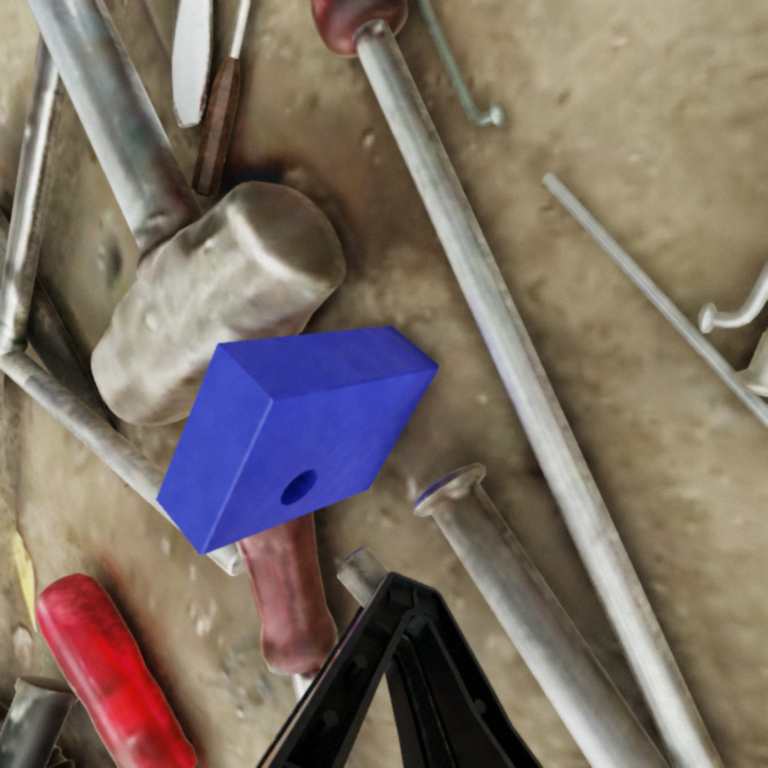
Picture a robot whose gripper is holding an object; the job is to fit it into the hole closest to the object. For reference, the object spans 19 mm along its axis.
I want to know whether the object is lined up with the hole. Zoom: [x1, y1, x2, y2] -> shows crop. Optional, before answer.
[220, 410, 420, 610]
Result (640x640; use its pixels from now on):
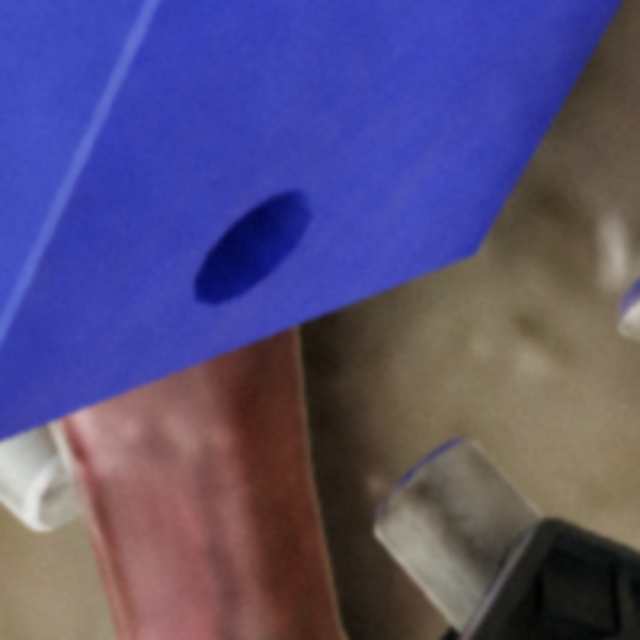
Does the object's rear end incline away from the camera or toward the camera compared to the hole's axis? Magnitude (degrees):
2° away
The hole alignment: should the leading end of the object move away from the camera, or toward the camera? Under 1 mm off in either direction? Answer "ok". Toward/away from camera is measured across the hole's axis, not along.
Toward
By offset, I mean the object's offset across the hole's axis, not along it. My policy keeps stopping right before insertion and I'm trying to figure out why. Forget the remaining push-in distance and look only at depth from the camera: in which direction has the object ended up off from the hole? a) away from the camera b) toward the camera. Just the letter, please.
a
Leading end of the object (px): (420, 481)
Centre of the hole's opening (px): (254, 247)
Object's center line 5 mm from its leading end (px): (464, 531)
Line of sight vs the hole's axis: 66°
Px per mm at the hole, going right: 13.1
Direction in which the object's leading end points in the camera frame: [-0.66, -0.64, 0.39]
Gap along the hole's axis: 2.19 cm
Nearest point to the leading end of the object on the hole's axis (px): (440, 447)
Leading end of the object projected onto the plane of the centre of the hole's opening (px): (236, 282)
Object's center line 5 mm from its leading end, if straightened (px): (464, 529)
